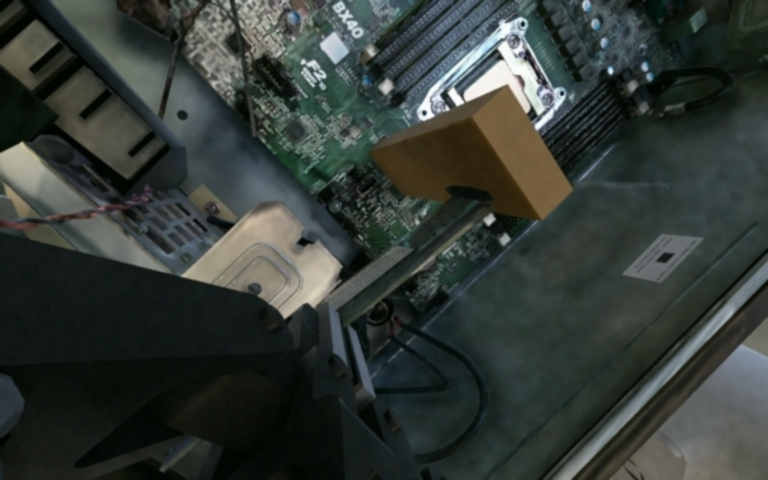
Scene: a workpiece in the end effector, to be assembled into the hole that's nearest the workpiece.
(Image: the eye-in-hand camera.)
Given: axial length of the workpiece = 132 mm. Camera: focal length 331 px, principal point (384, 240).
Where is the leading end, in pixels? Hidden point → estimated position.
(472, 200)

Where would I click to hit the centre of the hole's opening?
(466, 193)

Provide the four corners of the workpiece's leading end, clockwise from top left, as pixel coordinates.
(455, 193), (492, 204), (494, 208), (457, 196)

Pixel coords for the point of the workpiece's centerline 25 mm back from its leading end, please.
(416, 245)

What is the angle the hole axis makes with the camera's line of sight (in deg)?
71

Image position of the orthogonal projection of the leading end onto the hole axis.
(454, 204)

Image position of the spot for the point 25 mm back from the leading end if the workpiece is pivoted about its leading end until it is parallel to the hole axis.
(420, 249)

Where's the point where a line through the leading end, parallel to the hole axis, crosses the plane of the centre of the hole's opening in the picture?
(486, 187)

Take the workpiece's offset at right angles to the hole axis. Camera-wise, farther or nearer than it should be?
Nearer

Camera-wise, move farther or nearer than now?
Farther

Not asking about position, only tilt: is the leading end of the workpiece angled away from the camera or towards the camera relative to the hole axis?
towards

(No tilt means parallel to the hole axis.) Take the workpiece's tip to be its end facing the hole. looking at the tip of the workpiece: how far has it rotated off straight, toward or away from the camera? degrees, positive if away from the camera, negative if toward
-4°

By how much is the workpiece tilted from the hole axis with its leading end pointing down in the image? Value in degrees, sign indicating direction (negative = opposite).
5
